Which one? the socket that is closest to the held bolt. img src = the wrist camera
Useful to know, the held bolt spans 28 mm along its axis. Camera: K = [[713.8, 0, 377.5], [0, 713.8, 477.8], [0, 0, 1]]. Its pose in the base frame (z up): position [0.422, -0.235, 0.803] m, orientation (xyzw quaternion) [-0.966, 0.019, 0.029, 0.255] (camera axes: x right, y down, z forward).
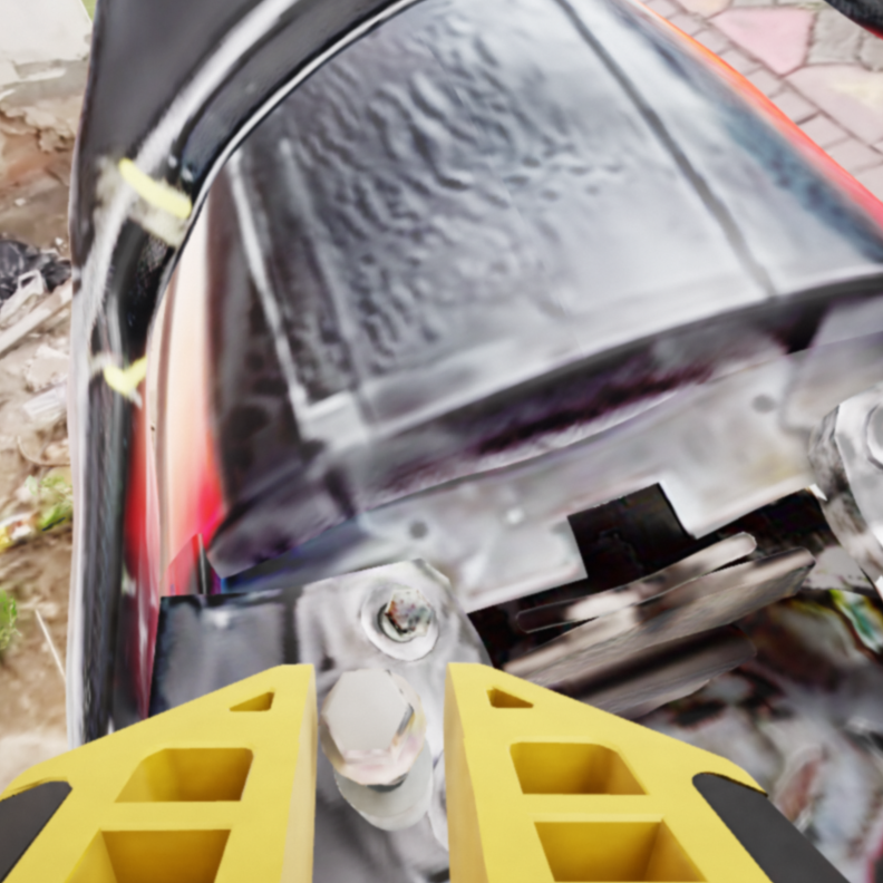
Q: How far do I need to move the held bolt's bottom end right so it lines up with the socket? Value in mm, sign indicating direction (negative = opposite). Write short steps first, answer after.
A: Bottom at (389, 760), socket at (382, 762)
Gap along the axis ≈ 2.0 mm
Pushed straight in, it lands at (389, 762)
Its miss has a component of 7.0 px right
Scale that way ≈ 6.53 px/mm
Offset = 7.0 / 6.53 = 1.1 mm
Answer: -1.1
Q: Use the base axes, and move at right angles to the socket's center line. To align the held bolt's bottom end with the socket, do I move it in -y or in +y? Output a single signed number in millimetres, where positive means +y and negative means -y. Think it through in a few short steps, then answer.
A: Move right ≈ -1.1 mm, along [1.00, -0.02, 0.00]
Move down in the image ≈ -0.1 mm, along [-0.02, -1.00, 0.00]
y: -1.1 × -0.02 + -0.1 × -1.0 = 0.1 mm
Answer: 0.1
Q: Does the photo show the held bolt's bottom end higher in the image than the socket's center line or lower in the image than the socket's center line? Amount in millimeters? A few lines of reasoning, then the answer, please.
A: Bottom at (389, 760), socket at (382, 762)
Gap along the axis ≈ 2.0 mm
Pushed straight in, it lands at (389, 762)
Its miss has a component of 0.8 px down in the image
Scale that way ≈ 6.98 px/mm
Offset = 0.8 / 6.98 = 0.1 mm
Answer: Lower, 0.1 mm
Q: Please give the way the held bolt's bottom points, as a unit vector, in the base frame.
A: [0.03, -0.05, -1.00]
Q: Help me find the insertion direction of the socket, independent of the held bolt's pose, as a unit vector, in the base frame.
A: [0.00, 0.00, -1.00]
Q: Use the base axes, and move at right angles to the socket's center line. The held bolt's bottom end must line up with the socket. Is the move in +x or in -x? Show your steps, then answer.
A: Move right ≈ -1.1 mm, along [1.00, -0.02, 0.00]
Move down in the image ≈ -0.1 mm, along [-0.02, -1.00, 0.00]
x: -1.1 × 1.0 + -0.1 × -0.02 = -1.1 mm
Answer: -x
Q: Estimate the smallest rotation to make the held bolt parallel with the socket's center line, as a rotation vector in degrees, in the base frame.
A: [3, 2, 0]
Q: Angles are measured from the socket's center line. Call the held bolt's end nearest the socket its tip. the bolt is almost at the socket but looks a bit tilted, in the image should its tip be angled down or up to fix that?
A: its tip should be angled up.
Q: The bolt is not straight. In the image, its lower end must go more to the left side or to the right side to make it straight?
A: left
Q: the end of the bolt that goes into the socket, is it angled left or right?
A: right
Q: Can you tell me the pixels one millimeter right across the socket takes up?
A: 6.5
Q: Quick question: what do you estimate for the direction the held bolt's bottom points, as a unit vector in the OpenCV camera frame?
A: [0.10, 0.53, 0.84]
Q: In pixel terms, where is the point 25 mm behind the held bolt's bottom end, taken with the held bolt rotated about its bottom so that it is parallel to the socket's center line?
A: (377, 730)
